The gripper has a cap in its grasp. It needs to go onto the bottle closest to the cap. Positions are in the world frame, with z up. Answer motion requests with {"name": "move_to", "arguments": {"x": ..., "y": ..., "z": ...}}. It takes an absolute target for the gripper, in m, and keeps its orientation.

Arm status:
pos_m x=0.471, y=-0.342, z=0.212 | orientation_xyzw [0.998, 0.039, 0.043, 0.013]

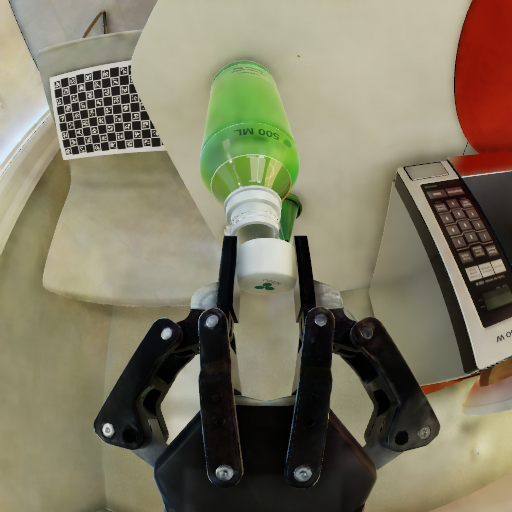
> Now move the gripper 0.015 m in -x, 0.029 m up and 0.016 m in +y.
{"name": "move_to", "arguments": {"x": 0.456, "y": -0.326, "z": 0.241}}
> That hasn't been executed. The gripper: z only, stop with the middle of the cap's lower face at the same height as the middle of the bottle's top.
{"name": "move_to", "arguments": {"x": 0.471, "y": -0.342, "z": 0.202}}
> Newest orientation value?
[0.998, 0.039, 0.043, 0.013]
